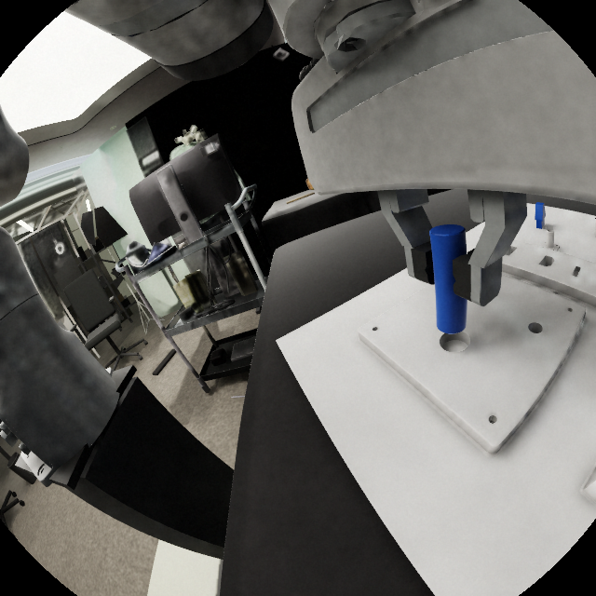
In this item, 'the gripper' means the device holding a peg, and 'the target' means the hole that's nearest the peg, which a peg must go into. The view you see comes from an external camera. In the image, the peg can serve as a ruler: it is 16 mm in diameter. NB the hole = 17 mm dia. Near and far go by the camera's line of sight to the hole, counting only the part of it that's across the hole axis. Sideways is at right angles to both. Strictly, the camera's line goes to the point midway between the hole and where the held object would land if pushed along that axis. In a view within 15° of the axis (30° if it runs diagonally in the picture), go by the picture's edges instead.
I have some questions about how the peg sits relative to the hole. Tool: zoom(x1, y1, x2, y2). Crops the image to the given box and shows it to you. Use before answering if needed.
zoom(320, 210, 540, 430)
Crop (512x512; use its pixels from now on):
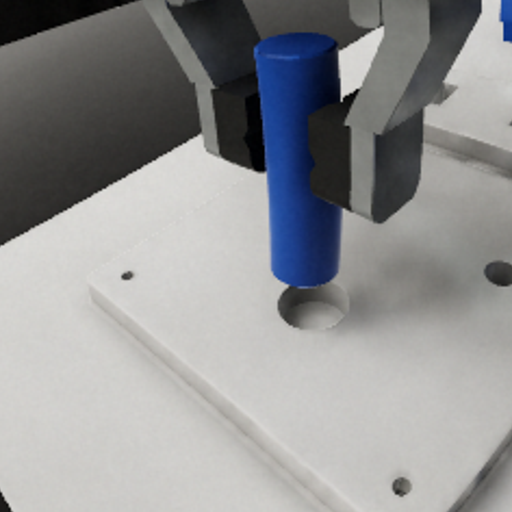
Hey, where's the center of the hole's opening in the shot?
(313, 303)
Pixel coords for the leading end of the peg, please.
(305, 266)
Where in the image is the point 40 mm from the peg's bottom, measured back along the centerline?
(300, 90)
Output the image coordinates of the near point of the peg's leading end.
(305, 289)
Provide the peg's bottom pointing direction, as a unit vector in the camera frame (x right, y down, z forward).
[0.30, 0.86, 0.41]
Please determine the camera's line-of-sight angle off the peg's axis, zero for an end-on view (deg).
54 degrees
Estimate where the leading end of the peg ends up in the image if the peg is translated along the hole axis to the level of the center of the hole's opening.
(305, 307)
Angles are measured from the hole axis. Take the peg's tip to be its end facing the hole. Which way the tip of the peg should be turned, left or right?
It should be turned to the right.
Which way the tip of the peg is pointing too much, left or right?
It points too much to the left.
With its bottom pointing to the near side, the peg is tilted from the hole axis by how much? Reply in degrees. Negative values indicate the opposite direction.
3
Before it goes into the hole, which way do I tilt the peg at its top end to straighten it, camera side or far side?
Camera side
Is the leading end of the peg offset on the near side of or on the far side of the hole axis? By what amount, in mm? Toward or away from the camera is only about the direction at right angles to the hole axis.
near side, 1.2 mm
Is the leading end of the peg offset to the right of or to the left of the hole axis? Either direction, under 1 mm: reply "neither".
left
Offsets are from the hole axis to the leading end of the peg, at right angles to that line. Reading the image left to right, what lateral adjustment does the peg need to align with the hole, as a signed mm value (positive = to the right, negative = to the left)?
+1.8 mm
